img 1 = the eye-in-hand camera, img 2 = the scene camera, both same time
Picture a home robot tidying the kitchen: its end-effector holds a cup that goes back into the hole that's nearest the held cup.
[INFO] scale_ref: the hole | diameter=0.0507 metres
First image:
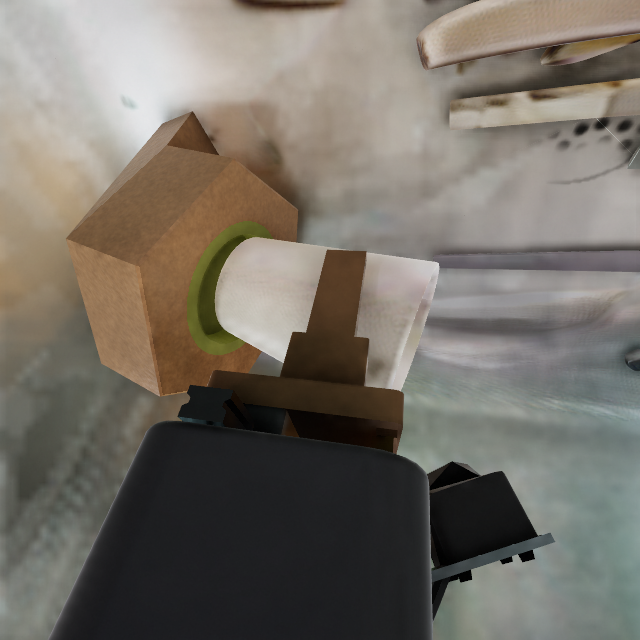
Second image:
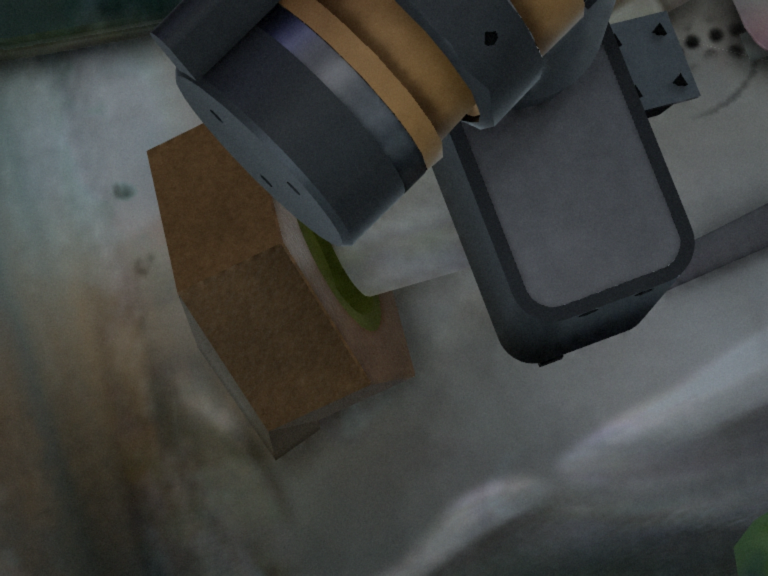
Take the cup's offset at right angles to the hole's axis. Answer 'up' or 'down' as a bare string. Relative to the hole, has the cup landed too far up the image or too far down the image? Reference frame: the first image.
up
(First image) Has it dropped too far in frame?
No
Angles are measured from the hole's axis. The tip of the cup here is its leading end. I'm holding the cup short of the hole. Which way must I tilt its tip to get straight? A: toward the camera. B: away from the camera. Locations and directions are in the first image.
B
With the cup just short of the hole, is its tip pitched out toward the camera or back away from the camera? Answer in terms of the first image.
Out toward the camera
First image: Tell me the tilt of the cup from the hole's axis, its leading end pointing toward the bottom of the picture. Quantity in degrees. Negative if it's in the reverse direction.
0.9
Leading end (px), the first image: (246, 285)
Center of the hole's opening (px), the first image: (239, 290)
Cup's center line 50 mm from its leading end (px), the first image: (350, 320)
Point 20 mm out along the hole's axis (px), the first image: (276, 304)
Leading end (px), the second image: (342, 233)
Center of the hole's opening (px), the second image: (334, 241)
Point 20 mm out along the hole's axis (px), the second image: (389, 215)
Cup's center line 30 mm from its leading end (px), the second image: (428, 196)
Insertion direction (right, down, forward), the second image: [-0.88, 0.41, 0.25]
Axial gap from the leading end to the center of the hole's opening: 2.9 mm
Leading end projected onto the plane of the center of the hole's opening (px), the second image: (334, 237)
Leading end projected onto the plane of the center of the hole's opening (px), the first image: (241, 284)
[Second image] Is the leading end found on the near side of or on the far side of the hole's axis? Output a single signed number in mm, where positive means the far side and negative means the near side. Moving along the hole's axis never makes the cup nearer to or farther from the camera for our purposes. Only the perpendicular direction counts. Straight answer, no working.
2.8
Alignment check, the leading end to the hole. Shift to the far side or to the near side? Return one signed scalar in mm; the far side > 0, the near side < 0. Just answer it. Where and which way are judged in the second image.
-2.8
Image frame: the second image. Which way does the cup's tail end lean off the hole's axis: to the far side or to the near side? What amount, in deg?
Far side, 1.8 deg
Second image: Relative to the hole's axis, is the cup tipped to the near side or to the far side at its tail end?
Far side
